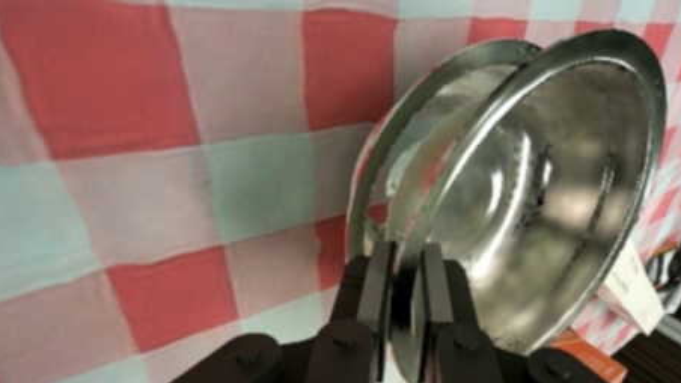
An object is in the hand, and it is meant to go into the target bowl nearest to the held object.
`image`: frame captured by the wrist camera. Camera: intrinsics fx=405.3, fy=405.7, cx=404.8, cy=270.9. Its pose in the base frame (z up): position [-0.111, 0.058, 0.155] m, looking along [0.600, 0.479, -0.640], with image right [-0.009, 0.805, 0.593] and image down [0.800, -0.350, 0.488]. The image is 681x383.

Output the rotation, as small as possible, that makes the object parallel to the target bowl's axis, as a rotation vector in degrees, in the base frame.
[0, 0, 0]

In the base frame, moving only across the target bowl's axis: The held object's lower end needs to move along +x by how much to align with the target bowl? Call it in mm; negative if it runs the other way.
8.2

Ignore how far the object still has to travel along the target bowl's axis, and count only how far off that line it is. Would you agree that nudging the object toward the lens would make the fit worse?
Yes

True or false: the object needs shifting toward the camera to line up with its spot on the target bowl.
False

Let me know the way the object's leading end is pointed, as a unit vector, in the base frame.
[0.01, 0.00, -1.00]

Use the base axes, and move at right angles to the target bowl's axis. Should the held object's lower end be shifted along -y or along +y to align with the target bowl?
+y

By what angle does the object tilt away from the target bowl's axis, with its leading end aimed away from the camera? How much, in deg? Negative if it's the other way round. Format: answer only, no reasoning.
0

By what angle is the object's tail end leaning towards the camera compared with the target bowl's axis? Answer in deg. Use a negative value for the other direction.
0

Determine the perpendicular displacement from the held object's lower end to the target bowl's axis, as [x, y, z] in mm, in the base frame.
[8.2, 11.1, 0.0]
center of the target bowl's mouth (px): (476, 211)
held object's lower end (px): (462, 202)
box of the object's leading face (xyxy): [392, 113, 520, 276]
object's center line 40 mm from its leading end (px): (538, 244)
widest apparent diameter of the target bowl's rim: 282 px
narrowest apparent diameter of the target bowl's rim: 168 px
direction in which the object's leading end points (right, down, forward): [-0.59, -0.48, 0.65]
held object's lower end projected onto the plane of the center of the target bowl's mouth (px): (459, 201)
